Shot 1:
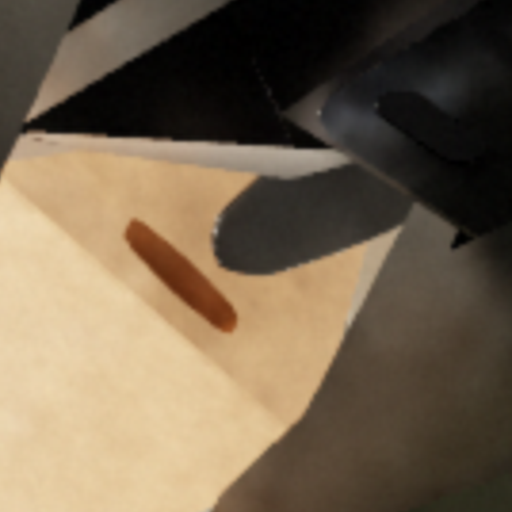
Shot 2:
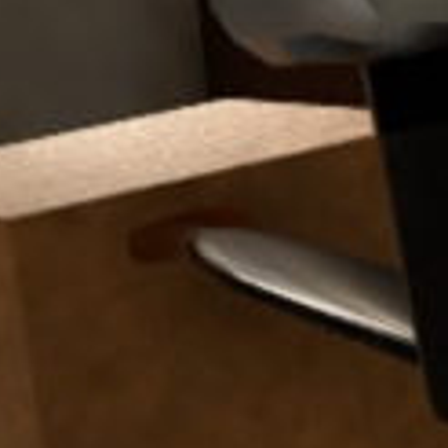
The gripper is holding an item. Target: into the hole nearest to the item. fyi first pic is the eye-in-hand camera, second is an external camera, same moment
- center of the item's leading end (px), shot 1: [221, 257]
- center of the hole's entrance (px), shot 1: [182, 277]
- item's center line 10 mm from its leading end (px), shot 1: [299, 211]
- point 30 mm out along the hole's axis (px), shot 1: [413, 131]
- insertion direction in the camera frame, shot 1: [-0.80, 0.49, 0.36]
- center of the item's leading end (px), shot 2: [207, 241]
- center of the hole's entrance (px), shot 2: [189, 235]
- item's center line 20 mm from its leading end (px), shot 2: [303, 275]
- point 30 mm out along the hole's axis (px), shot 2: [342, 274]
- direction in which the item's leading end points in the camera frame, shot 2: [-0.29, -0.12, 0.95]
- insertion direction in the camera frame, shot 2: [-0.32, -0.08, 0.94]
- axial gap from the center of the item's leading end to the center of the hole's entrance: 5.0 mm
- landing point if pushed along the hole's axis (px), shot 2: [185, 235]
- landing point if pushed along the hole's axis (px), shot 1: [185, 280]
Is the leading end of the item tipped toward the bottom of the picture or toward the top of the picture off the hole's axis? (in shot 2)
up
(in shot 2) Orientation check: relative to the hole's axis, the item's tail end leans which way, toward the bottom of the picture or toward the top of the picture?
down
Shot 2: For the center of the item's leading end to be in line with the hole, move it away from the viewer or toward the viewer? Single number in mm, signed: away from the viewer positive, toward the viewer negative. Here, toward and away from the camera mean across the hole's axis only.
0.4
